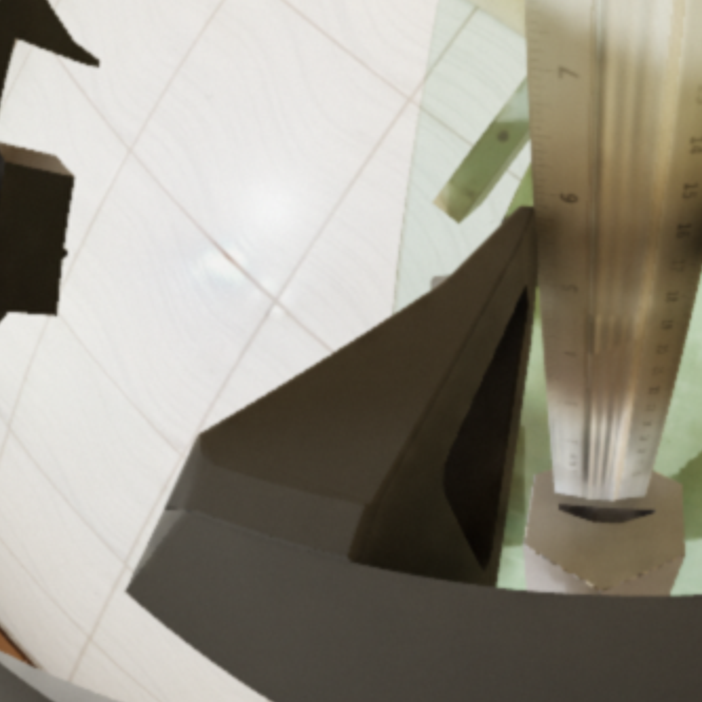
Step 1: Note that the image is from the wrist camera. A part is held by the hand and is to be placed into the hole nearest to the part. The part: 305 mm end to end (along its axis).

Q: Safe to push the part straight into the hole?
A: No. Swing the part's back end 12.3° away from the camera, pivoting on its leading end. Move the part 3.1 mm right. Then slide it straight in.

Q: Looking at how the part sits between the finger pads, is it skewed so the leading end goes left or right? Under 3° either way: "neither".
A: neither
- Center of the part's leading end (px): [600, 496]
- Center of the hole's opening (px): [606, 515]
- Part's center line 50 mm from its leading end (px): [604, 443]
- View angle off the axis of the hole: 29.6°
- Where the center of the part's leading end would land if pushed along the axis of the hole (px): [597, 515]
